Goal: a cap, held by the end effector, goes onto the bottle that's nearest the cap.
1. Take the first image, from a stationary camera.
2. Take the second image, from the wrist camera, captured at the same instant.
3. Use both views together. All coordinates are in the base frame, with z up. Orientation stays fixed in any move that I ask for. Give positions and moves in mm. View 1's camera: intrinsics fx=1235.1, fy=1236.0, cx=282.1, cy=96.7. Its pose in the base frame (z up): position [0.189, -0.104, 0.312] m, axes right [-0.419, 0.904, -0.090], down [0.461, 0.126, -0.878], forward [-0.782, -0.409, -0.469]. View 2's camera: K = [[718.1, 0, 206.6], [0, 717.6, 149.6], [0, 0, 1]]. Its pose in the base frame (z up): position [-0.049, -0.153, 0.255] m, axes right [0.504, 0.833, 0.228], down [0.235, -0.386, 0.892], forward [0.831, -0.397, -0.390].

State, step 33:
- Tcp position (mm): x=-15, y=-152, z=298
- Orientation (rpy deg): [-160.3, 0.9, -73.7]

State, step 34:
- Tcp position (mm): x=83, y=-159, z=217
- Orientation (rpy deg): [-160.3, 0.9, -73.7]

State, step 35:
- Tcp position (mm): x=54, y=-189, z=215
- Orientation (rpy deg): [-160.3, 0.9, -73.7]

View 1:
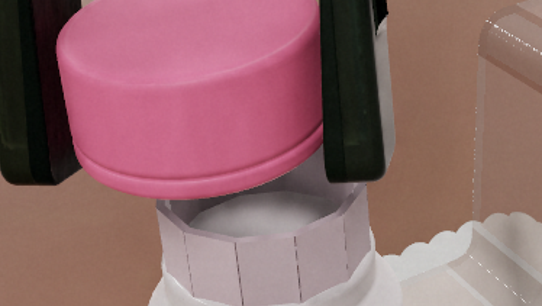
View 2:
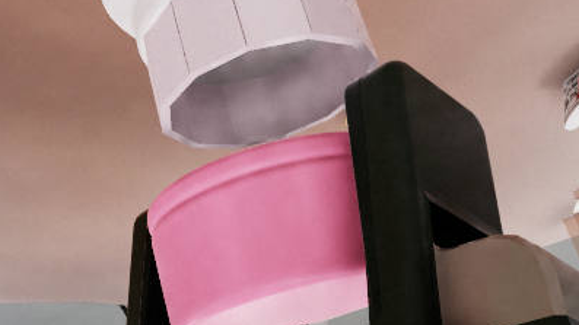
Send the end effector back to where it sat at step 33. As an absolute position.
x=-15, y=-152, z=298
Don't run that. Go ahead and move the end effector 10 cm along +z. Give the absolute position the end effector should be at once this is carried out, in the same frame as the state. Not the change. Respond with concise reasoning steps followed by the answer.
Now at x=54, y=-189, z=215
Move by x=0, y=0, z=100
x: 54 + 0 = 54
y: -189 + 0 = -189
z: 215 + 100 = 315
Answer: x=54, y=-189, z=315
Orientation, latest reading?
[-160.3, 0.9, -73.7]
